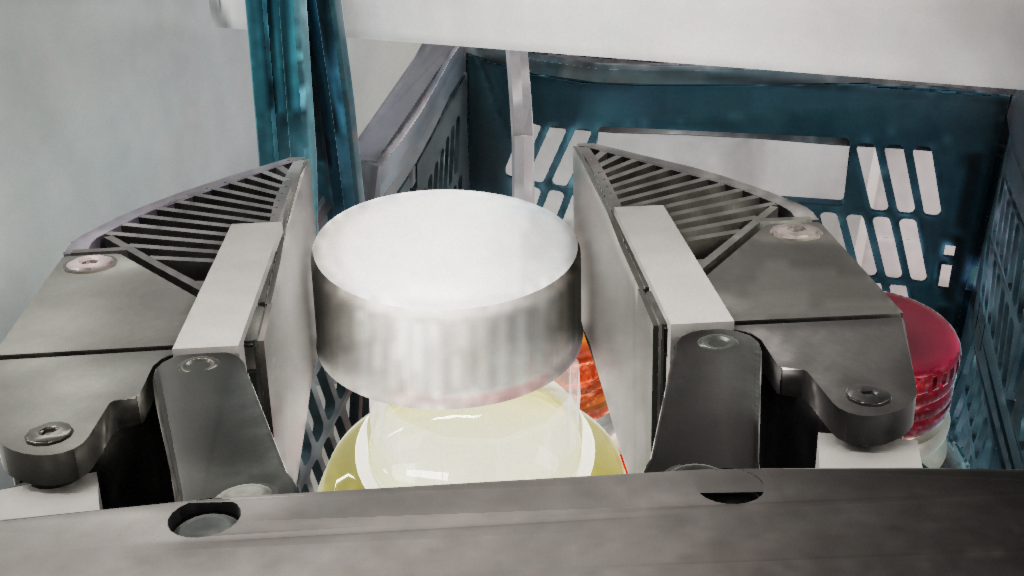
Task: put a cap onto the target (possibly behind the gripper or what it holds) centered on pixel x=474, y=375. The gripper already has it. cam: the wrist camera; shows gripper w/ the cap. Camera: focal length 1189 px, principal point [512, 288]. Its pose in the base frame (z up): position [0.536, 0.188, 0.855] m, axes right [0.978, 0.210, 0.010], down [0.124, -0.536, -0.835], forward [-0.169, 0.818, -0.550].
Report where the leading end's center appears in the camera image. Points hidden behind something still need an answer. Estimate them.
[449, 336]
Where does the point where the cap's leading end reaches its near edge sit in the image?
[449, 411]
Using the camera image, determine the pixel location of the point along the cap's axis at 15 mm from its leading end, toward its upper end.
[446, 246]
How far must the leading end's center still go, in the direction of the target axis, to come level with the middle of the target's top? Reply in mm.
11.7 mm
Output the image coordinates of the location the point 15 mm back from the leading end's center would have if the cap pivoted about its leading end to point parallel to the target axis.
[447, 251]
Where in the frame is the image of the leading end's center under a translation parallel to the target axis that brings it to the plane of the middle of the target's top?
[450, 398]
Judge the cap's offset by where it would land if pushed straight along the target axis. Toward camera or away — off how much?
5.8 mm toward the camera.
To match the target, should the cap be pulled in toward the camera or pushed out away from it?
Pushed out
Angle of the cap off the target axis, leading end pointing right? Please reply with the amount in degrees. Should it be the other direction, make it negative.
0.4
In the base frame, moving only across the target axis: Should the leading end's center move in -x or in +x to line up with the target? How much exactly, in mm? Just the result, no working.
+x, 2.2 mm
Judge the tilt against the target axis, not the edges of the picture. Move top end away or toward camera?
toward
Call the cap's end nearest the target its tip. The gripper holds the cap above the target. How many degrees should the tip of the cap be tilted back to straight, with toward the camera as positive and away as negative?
-5.8°
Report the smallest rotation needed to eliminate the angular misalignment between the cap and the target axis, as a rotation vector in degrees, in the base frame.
[5, 2, 0]
